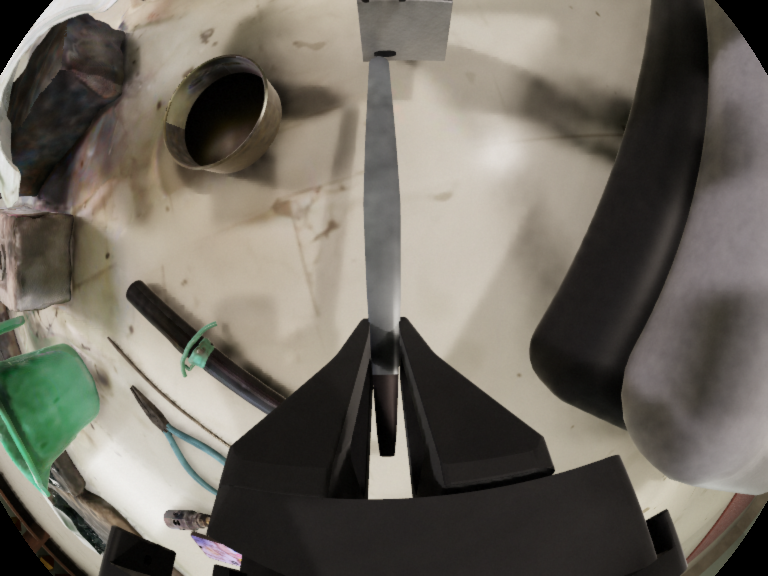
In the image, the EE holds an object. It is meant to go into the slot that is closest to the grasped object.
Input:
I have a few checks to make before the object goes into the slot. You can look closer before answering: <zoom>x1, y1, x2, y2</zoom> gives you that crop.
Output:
<zoom>340, 30, 440, 130</zoom>
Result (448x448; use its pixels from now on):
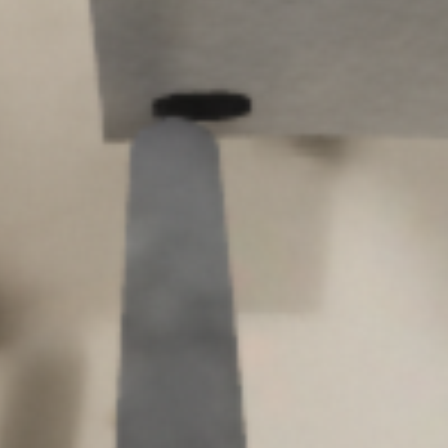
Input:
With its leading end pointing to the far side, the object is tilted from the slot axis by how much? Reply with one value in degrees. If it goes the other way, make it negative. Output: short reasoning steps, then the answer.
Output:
If it were straight, the object would be seen about 33° from end-on
It's seen about 35° from end-on
Its back end leans 35 - 33 = 2° to the far side, so its leading end points to the near side
So: -2
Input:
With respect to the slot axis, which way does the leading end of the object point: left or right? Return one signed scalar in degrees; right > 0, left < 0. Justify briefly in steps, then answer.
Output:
Leading end at x=173, y=127
50 mm back along its center line: x=180, y=380
If it were straight, that would be at x=183, y=367
The difference has a component of 4.0 px left
At about 9.23 px/mm, that's 4.0 / 9.23 = 0.4 mm
Its back end leans asin(0.4 / 50) = 0° that way
So: 0
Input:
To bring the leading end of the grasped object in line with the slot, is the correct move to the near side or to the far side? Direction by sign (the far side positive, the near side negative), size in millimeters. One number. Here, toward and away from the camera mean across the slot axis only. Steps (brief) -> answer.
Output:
Leading end at x=173, y=127, slot at x=202, y=106
Gap along the axis ≈ 1.0 mm
Pushed straight in, it lands at x=173, y=123
Its miss has a component of 15.7 px to the far side
Scale that way ≈ 5.89 px/mm
Offset = 15.7 / 5.89 = 2.7 mm
So: -2.7
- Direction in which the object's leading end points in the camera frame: [-0.02, -0.98, 0.19]
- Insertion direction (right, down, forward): [-0.03, -0.97, 0.23]
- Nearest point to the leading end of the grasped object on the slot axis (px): x=202, y=110
